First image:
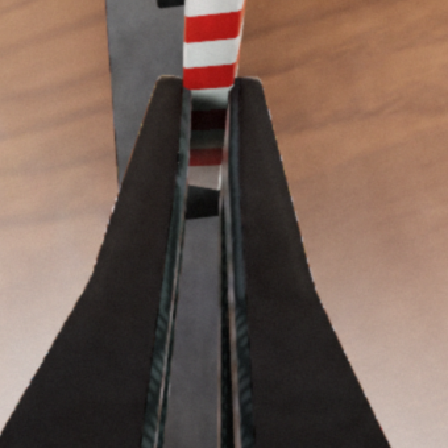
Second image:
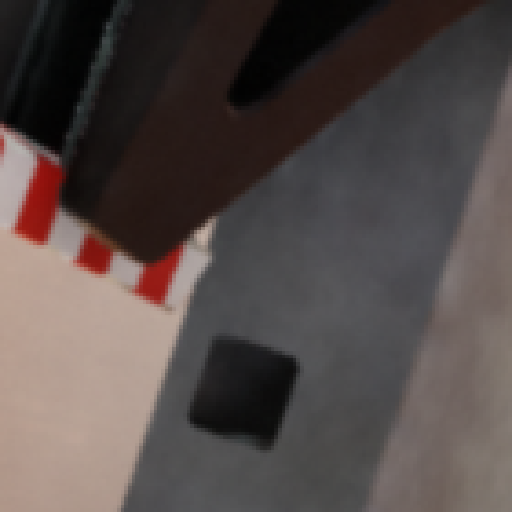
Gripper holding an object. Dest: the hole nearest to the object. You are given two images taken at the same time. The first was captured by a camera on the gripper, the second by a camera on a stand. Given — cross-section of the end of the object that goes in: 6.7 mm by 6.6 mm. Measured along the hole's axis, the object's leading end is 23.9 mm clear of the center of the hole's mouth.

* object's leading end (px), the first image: (203, 169)
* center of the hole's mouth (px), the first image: (203, 195)
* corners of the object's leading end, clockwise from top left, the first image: (186, 148), (227, 155), (220, 192), (179, 184)
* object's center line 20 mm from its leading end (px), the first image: (208, 105)
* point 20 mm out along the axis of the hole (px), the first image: (196, 133)
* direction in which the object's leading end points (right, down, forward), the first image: [-0.01, 0.48, 0.88]
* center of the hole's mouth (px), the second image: (243, 392)
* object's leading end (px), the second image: (170, 265)
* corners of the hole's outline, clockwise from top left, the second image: (215, 330), (301, 360), (271, 453), (185, 423)
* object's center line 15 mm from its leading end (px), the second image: (93, 224)
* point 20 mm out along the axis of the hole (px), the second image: (157, 374)
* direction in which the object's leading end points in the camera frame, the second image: [0.39, 0.21, 0.90]
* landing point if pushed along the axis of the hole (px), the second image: (271, 293)
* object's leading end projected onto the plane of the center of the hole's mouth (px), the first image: (211, 241)

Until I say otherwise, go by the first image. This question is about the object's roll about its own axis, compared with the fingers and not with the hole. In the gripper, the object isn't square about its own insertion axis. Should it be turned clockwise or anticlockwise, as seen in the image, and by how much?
anticlockwise, 8°

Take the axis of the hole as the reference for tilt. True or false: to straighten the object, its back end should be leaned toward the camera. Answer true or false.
false

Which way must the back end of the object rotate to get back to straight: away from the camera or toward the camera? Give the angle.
Away from the camera, 6°

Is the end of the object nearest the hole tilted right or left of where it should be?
left

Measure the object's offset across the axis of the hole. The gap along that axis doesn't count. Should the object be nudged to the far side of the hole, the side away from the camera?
Yes

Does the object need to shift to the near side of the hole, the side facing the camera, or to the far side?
far

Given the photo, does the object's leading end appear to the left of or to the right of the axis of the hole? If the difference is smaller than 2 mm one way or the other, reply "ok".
ok

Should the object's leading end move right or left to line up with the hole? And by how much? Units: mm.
0 mm

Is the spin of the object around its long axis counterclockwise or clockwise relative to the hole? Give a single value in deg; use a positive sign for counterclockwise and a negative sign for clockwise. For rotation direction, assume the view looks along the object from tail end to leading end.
-16

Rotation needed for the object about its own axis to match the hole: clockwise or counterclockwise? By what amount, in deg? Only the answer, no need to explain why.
16 degrees counterclockwise
